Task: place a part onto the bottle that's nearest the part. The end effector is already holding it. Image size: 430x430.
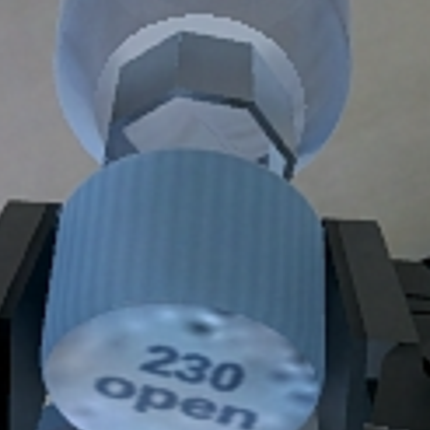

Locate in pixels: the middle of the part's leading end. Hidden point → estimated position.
x=190, y=237
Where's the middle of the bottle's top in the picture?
x=195, y=176
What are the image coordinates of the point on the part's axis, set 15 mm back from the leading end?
x=184, y=335
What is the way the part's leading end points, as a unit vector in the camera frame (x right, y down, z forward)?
[0.07, -0.66, 0.75]
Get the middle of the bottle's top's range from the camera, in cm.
17.5 cm
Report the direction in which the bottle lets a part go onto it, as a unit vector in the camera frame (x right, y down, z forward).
[0.06, -0.44, 0.89]
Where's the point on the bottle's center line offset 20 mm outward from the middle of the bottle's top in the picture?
x=191, y=259
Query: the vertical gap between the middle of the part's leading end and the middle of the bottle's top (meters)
0.018
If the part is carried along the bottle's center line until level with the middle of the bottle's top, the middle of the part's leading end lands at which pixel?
x=195, y=163
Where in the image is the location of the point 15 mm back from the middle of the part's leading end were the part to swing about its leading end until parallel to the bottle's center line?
x=186, y=311
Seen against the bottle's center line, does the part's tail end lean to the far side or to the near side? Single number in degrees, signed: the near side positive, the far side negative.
-15
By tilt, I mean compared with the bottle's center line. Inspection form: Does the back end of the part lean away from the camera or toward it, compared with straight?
The back end leans 15° away from the camera.
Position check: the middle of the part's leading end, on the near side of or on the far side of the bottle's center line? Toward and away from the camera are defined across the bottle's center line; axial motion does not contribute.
Near side
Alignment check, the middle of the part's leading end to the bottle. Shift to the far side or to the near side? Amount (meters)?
0.002 m to the far side
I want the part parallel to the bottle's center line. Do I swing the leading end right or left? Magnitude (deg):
0°
